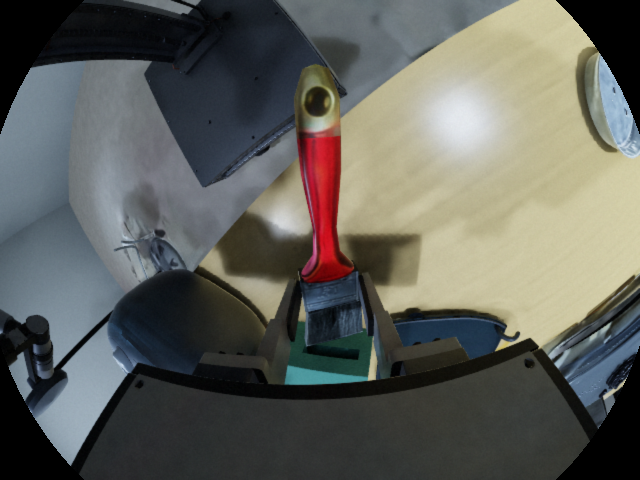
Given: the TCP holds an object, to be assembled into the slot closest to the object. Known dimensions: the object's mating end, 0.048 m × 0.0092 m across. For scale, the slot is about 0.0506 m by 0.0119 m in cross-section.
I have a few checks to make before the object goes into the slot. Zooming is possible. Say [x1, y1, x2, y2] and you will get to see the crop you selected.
[160, 140, 490, 470]
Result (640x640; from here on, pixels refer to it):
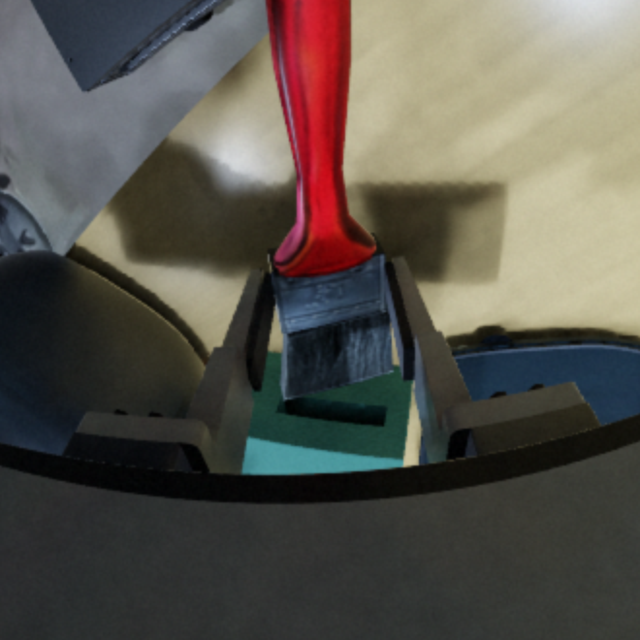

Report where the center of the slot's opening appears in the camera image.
[331, 410]

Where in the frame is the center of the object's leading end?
[336, 379]

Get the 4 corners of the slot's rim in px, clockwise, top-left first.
[282, 393], [387, 406], [384, 427], [275, 412]

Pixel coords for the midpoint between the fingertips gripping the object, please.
[329, 281]

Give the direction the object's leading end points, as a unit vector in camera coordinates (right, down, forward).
[0.09, 0.84, 0.53]

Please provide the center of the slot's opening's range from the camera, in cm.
21.6 cm

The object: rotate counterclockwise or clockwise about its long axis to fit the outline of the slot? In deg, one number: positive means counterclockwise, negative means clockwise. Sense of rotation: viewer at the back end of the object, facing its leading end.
-27

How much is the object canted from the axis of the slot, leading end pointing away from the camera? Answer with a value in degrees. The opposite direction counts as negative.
5

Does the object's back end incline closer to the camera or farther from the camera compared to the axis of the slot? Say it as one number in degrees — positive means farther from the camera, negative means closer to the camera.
-5

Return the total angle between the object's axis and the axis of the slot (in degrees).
6 deg
